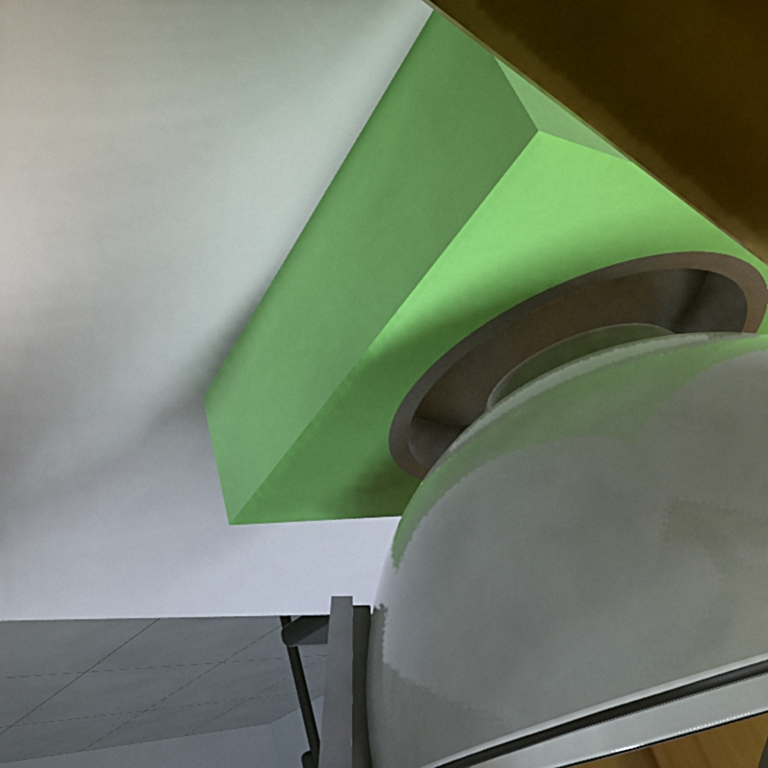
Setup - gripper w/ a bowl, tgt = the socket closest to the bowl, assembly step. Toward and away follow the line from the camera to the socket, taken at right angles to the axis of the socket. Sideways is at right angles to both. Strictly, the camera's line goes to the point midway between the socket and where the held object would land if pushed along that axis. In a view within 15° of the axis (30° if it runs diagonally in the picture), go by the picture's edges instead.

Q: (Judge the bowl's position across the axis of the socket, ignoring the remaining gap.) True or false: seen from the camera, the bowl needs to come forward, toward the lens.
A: False
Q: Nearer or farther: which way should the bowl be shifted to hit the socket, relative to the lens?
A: Farther
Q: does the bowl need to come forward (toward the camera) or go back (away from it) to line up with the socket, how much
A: back, 9 mm
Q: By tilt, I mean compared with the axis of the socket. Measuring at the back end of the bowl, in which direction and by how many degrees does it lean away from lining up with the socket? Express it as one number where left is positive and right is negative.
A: +3°
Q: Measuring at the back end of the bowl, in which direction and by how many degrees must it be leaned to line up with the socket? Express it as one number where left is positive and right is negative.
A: -3°
